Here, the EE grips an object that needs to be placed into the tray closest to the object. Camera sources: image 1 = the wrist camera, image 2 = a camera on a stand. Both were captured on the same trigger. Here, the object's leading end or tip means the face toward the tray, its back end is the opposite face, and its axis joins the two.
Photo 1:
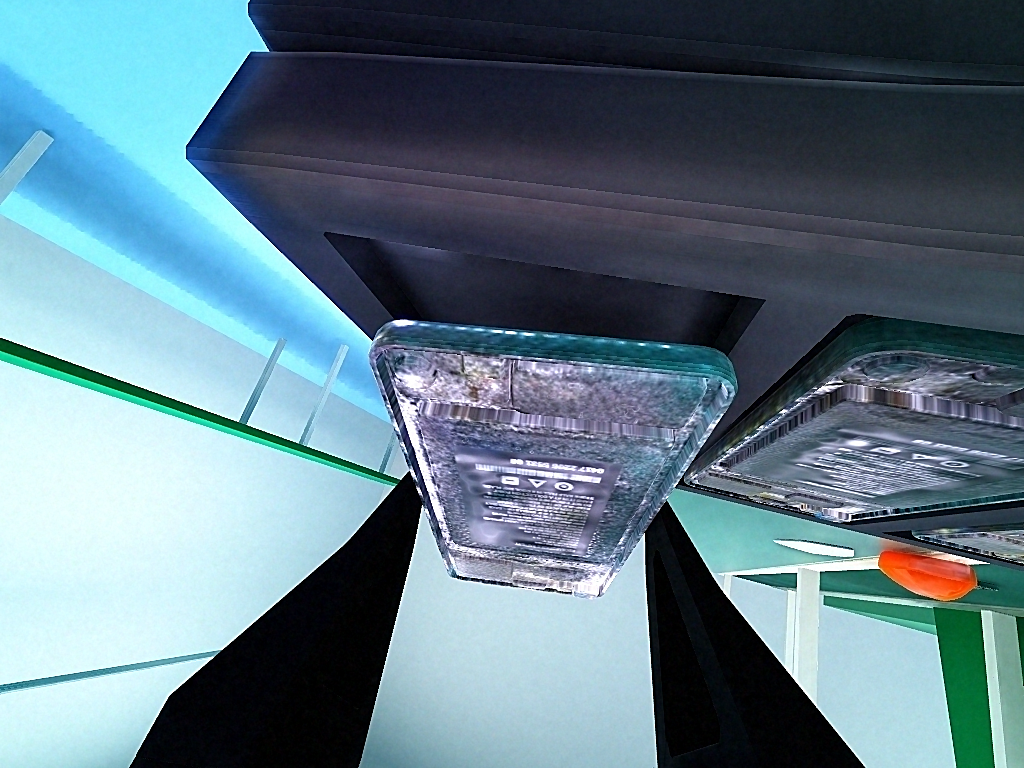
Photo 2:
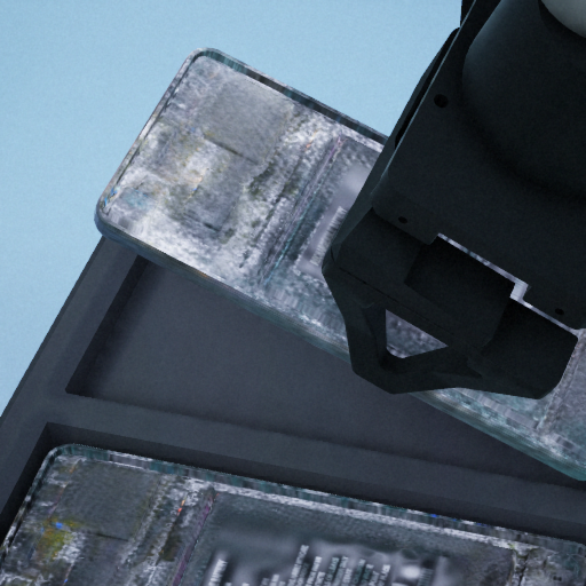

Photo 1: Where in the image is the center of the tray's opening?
(556, 407)
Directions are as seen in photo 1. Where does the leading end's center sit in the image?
(533, 503)
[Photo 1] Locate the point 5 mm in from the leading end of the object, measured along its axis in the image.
(531, 517)
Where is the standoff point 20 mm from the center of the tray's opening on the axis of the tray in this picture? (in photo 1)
(543, 459)
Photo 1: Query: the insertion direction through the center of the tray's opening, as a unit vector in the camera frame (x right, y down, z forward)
[0.26, -0.91, 0.32]
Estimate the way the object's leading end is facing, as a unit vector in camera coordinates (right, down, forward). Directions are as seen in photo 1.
[0.12, -0.76, 0.63]
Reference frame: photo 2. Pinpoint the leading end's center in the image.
(387, 263)
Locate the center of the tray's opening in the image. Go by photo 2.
(387, 348)
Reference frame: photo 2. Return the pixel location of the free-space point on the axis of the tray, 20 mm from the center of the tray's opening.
(386, 302)
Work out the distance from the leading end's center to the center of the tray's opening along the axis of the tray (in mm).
36.2
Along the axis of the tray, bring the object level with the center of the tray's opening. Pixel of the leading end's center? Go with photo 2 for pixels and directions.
(388, 348)
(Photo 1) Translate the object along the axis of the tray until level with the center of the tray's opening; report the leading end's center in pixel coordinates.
(556, 407)
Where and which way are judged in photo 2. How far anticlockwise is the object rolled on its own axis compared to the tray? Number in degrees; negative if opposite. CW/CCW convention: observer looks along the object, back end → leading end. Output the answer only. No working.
-6
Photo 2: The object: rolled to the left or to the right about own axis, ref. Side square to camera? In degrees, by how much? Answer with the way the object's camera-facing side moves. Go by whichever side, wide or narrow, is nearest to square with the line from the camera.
0°
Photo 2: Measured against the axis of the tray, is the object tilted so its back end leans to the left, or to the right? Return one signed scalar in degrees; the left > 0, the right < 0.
-15
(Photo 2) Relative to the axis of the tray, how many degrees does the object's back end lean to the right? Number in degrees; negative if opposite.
15
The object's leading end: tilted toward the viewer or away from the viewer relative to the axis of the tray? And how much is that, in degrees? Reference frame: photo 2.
15° away
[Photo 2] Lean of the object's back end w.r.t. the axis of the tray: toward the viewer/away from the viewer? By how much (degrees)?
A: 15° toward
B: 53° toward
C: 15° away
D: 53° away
A
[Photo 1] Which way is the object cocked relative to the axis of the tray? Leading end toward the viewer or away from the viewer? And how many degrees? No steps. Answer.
20° away
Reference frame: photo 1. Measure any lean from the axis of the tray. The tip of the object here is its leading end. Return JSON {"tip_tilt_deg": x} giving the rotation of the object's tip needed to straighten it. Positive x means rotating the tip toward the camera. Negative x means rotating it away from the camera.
{"tip_tilt_deg": 20}
